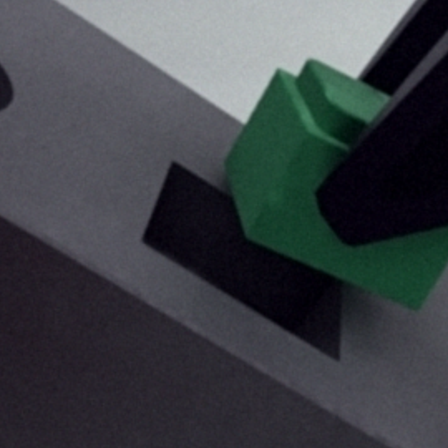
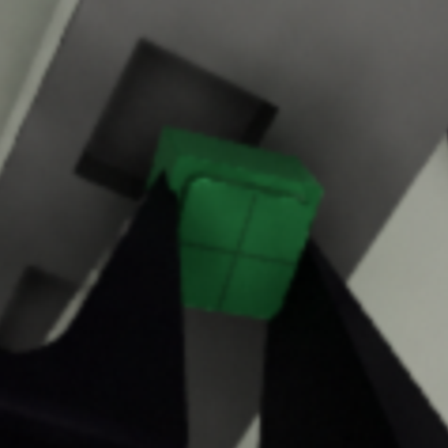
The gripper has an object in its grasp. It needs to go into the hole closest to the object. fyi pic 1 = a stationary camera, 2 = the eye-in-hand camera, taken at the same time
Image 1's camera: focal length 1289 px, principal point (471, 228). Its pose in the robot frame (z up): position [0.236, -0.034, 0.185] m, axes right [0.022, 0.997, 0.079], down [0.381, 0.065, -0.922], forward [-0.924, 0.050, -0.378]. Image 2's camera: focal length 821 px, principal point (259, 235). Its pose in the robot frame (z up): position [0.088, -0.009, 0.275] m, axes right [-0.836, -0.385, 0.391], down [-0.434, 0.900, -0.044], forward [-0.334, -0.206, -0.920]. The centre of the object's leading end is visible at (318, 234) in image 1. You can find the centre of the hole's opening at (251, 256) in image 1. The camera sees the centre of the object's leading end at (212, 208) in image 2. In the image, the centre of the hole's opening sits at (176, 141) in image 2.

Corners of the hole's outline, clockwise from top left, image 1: (172, 159), (342, 267), (339, 363), (140, 241)
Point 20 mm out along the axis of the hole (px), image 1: (325, 157)
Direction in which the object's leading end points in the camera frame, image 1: [-0.52, 0.83, 0.23]
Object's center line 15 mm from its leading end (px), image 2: (226, 235)
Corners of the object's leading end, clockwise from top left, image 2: (163, 125), (298, 157), (256, 281), (126, 258)
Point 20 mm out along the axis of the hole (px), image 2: (181, 177)
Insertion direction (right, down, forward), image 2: [-0.14, -0.46, 0.88]
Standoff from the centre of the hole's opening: 3.9 mm
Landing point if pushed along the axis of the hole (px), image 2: (210, 200)
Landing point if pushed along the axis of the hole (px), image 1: (304, 252)
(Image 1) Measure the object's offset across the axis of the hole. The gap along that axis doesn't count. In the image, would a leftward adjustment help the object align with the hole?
Yes
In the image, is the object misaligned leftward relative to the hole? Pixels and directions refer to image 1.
No
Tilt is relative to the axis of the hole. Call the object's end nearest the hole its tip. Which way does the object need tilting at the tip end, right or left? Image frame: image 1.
Left
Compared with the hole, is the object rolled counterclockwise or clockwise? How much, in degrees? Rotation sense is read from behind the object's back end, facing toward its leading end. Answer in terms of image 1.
10.9 deg counterclockwise
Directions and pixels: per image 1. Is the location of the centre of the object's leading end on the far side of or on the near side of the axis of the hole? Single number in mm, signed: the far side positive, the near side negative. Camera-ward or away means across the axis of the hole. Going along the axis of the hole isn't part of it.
15.2
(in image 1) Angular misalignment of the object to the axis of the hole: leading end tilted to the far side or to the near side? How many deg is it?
2.7 deg to the near side
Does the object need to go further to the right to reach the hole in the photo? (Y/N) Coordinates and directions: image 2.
N
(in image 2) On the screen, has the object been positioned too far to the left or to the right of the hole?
It has been positioned too far to the right.
